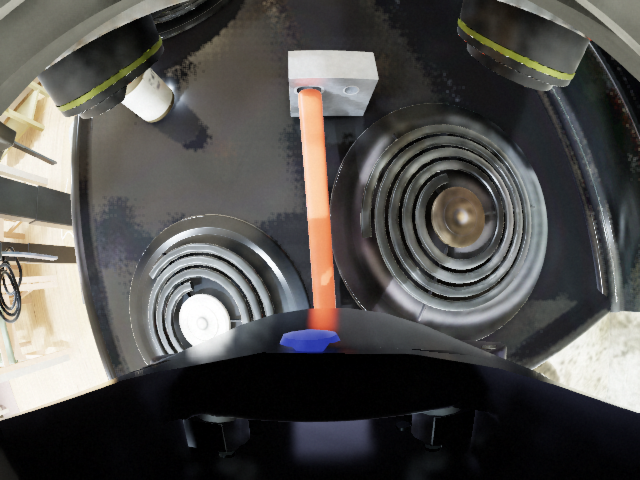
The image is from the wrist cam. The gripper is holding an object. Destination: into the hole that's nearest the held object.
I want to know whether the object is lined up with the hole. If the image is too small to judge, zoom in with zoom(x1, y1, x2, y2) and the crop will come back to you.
zoom(250, 40, 350, 140)
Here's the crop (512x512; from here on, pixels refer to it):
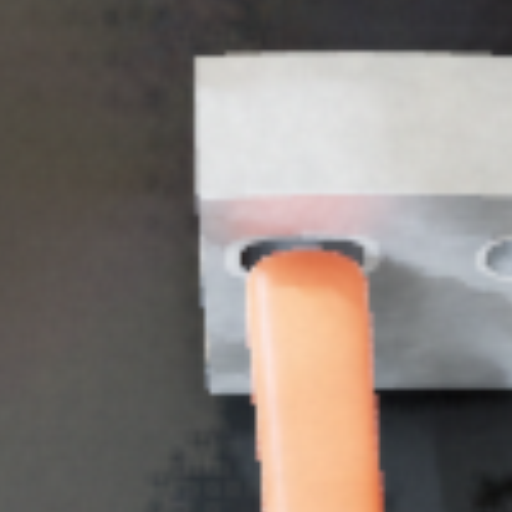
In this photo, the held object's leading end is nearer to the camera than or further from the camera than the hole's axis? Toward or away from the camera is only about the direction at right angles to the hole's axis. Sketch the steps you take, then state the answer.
Leading end at (303, 257), hole at (302, 257)
Gap along the axis ≈ 1.5 mm
Pushed straight in, it lands at (303, 249)
Its miss has a component of 8.0 px nearer to the camera
Scale that way ≈ 3.92 px/mm
Offset = 8.0 / 3.92 = 2.0 mm
Final answer: Nearer
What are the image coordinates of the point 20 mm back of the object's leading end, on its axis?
(312, 373)
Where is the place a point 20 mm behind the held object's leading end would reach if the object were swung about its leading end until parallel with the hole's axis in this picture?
(310, 375)
